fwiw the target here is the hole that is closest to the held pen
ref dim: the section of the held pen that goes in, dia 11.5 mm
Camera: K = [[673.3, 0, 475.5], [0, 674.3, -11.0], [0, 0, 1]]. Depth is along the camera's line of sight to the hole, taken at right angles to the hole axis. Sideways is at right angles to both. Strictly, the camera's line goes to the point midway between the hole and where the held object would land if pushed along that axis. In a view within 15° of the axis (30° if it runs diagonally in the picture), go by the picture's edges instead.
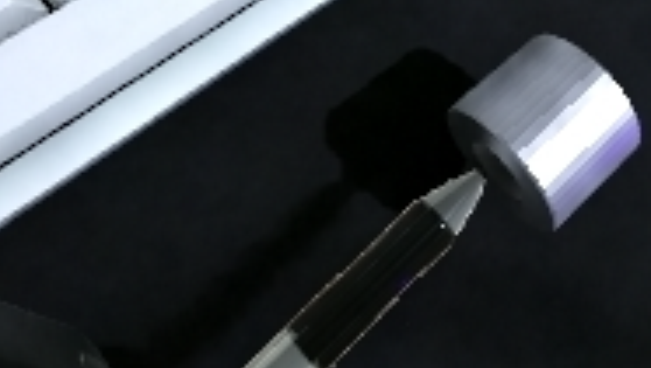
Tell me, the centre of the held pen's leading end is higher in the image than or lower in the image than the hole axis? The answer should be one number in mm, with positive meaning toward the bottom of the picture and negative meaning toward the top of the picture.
-1.8
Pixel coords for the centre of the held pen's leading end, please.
(485, 170)
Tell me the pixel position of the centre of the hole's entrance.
(497, 170)
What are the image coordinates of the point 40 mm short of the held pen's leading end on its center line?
(336, 318)
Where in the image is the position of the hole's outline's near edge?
(505, 164)
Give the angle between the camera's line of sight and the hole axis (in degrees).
75 deg
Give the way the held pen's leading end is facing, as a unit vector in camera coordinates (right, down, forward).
[0.71, -0.61, 0.35]
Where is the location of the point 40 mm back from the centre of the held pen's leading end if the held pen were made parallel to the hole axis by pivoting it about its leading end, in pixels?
(330, 312)
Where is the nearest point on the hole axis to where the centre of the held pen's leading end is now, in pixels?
(490, 177)
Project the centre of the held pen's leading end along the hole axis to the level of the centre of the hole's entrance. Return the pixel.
(492, 164)
